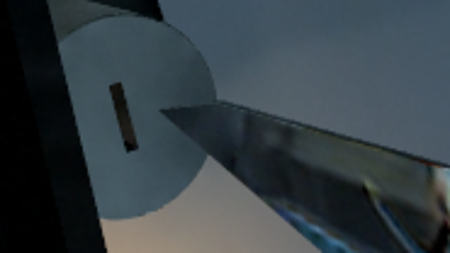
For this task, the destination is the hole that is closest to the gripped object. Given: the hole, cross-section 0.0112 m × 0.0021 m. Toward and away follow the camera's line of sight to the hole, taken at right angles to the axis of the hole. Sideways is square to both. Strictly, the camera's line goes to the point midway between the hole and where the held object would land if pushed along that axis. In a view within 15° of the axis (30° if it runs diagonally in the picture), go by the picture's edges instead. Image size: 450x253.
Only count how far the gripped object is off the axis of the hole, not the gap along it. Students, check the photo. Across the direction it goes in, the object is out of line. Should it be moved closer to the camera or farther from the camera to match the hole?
Closer
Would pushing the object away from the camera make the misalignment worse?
Yes
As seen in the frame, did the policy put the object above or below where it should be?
Above
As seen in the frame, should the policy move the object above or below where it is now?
Below
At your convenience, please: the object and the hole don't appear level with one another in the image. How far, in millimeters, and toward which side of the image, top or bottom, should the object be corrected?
Toward the bottom, 3.5 mm
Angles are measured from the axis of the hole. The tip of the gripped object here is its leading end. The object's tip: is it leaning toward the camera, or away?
toward
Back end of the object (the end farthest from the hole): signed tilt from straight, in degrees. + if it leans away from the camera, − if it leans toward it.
9°
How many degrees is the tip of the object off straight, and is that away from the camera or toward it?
9°, toward the camera
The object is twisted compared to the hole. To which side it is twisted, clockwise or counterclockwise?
Clockwise
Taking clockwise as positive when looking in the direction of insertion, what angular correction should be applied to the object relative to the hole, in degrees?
-14°
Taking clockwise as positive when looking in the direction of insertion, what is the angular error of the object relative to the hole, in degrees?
14°
